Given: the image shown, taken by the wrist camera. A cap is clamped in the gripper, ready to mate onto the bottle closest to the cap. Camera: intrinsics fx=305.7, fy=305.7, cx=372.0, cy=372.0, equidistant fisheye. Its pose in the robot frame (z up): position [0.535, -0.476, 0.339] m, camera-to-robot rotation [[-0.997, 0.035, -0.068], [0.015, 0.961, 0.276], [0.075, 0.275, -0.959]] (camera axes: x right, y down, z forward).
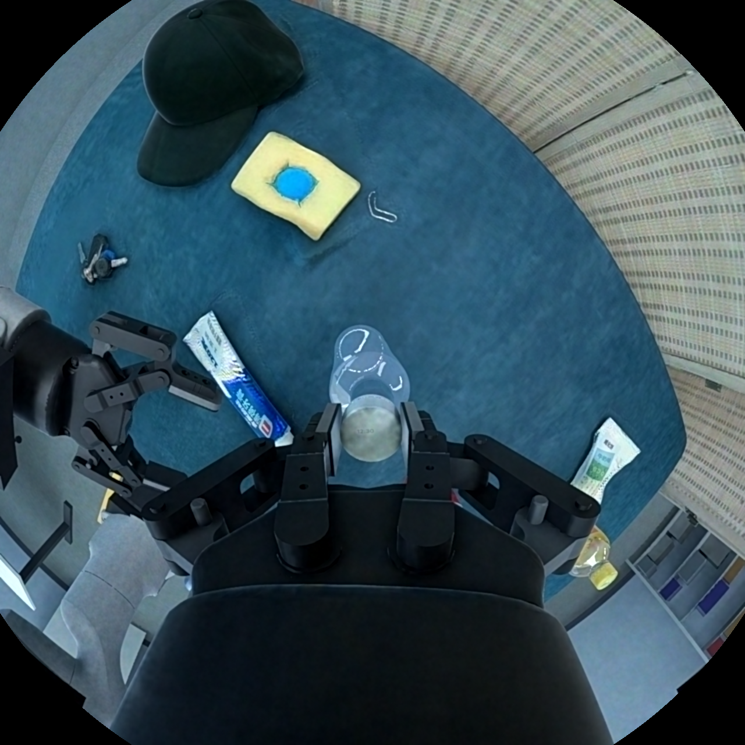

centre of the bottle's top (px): [373, 406]
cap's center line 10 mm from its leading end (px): [371, 429]
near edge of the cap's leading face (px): [366, 394]
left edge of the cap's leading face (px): [343, 425]
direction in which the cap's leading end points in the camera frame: [0.01, -0.29, 0.96]
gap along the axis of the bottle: 16 mm
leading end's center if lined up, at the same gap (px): [375, 417]
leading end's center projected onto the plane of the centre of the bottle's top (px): [369, 409]
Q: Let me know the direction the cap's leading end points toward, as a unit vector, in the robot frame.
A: [-0.09, -0.01, -1.00]
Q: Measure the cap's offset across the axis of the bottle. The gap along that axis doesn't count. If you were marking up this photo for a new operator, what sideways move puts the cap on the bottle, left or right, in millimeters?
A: Right, 3 mm
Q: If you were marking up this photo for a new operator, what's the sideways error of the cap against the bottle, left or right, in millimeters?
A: Left, 3 mm
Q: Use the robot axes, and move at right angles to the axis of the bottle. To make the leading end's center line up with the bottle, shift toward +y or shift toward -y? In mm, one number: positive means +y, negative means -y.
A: -2
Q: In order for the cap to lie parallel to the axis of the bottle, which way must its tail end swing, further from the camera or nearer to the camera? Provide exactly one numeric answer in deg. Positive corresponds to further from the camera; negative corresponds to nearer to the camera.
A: 0
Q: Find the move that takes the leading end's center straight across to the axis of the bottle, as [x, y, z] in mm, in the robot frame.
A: [-2.3, -2.1, 0.0]
